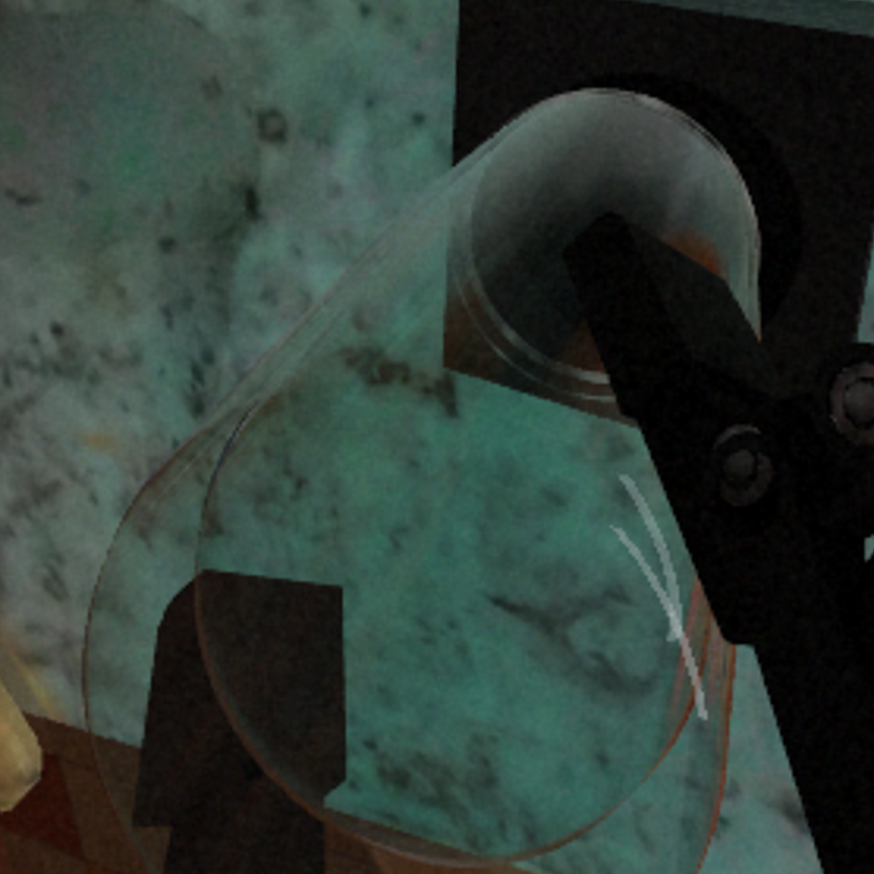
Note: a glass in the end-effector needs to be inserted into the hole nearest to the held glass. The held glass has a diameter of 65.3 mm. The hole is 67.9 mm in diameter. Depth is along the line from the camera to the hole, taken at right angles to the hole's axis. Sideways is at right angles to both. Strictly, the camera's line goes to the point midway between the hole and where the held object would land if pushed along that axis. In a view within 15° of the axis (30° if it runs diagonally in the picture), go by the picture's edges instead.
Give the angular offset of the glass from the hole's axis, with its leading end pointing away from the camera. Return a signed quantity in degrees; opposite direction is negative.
12
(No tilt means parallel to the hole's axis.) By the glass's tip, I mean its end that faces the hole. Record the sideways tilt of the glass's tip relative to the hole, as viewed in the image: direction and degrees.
Left, 5°
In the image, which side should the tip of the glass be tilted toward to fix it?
Right
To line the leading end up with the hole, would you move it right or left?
right
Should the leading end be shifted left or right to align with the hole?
right
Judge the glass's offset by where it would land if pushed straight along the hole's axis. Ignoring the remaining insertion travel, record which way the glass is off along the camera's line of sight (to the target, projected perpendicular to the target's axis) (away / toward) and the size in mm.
Away, 4.8 mm
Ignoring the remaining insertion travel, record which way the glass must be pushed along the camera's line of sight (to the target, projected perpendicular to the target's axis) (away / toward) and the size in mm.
Toward, 4.8 mm
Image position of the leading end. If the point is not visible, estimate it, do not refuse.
(605, 236)
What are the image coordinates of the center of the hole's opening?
(645, 219)
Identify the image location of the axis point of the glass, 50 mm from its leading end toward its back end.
(554, 346)
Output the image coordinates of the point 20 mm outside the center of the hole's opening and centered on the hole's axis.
(617, 262)
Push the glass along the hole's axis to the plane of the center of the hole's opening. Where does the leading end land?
(616, 221)
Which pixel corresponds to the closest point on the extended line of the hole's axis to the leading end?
(635, 234)
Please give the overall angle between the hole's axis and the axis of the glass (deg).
13 degrees
